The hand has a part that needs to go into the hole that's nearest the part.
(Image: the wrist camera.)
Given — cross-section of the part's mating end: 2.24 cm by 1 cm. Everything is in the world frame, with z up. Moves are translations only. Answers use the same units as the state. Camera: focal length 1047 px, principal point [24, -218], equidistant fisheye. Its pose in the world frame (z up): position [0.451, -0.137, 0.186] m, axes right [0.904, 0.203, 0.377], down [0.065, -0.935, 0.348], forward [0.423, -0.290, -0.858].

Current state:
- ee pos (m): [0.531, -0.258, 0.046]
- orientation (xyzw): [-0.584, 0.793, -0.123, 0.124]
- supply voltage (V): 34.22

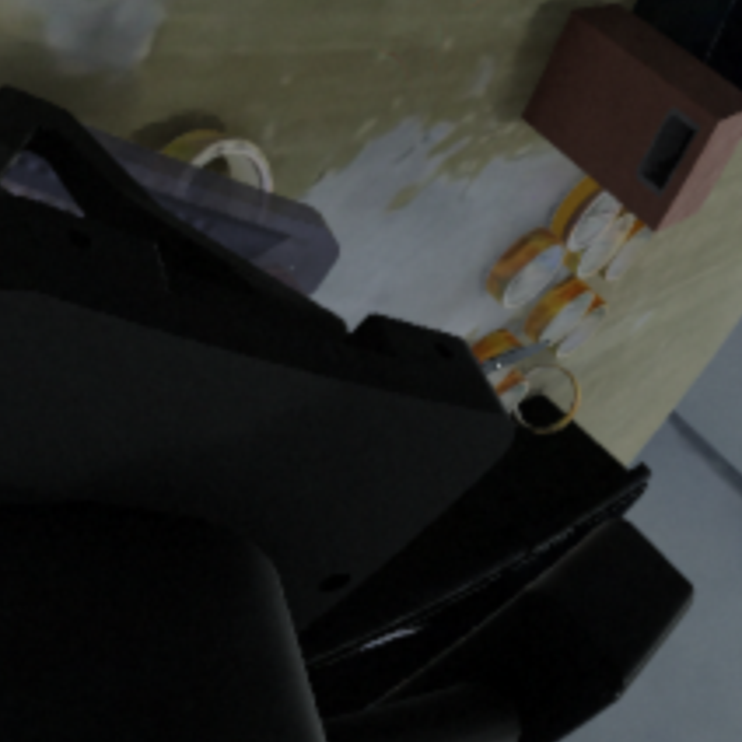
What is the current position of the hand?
[0.531, -0.258, 0.046]
